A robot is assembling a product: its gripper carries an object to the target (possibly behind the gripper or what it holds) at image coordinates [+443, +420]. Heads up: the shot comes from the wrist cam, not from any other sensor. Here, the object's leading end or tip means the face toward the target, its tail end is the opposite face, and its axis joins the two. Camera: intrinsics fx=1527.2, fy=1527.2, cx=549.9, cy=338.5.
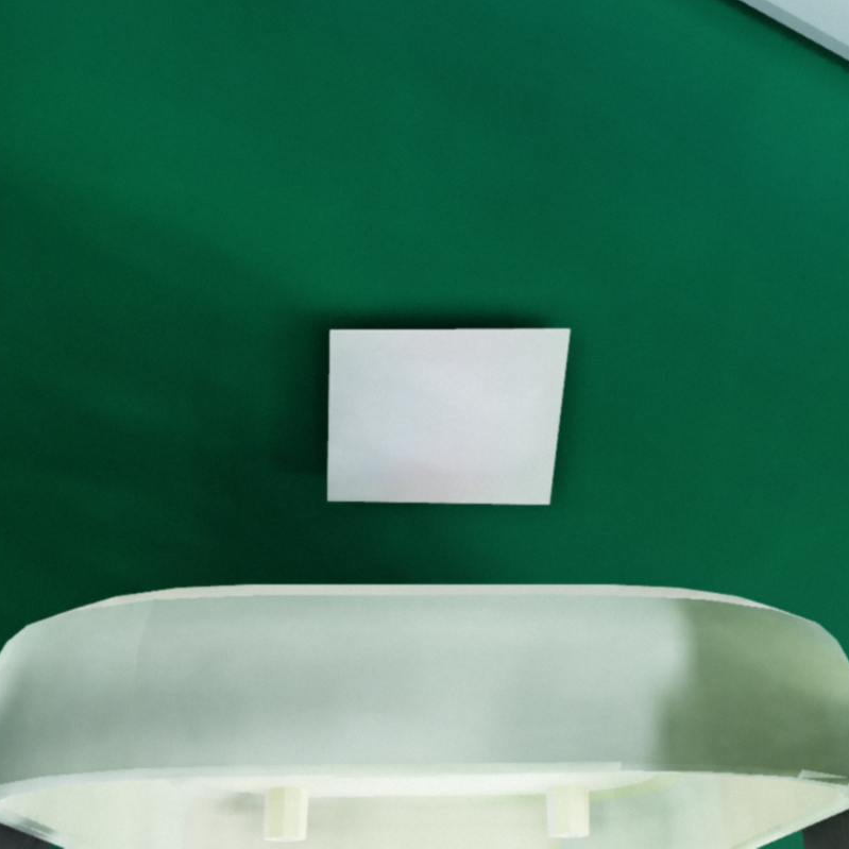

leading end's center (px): (429, 714)
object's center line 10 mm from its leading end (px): (427, 838)
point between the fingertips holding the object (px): (433, 728)
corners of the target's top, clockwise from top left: (320, 325), (569, 332), (554, 506), (327, 502)
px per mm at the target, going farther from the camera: 7.8
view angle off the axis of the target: 41°
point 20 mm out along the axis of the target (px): (439, 571)
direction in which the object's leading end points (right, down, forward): [-0.02, -0.92, 0.39]
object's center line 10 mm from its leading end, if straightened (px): (426, 816)
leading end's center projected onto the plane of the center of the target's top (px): (436, 475)
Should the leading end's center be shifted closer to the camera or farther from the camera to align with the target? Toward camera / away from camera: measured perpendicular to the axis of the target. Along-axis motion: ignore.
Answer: closer
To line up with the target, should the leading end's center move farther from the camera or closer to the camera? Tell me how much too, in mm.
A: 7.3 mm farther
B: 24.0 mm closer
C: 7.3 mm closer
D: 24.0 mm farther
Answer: C
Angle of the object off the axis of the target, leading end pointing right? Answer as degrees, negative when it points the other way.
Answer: -1
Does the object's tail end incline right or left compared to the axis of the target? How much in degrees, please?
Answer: right, 1°
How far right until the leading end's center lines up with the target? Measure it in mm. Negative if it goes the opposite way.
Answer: 0.5
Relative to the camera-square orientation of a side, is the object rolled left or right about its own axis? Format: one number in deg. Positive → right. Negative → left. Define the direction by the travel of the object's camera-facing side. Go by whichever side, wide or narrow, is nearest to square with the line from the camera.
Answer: 0
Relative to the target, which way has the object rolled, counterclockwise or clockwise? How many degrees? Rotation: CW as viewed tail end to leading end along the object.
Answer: 0°
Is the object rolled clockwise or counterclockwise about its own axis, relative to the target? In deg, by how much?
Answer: 0°
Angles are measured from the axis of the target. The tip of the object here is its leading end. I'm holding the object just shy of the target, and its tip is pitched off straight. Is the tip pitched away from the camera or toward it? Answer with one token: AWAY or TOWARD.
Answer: TOWARD
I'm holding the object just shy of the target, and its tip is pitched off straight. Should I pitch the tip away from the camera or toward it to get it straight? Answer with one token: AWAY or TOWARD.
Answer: AWAY
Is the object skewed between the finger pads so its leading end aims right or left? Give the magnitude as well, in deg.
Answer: left, 1°
